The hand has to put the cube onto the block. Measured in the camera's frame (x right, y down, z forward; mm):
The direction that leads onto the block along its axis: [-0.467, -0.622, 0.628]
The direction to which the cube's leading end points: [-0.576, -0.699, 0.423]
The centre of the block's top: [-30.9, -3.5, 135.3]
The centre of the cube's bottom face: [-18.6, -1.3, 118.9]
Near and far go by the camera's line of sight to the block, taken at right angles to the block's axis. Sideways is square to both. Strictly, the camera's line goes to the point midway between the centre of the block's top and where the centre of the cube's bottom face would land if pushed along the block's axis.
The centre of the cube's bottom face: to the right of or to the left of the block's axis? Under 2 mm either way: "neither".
right
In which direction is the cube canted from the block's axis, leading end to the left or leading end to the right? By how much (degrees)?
left, 5 deg
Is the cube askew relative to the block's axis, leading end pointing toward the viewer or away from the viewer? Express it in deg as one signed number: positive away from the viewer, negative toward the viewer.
-13
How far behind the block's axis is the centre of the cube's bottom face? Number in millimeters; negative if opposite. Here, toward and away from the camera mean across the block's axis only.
-8.6
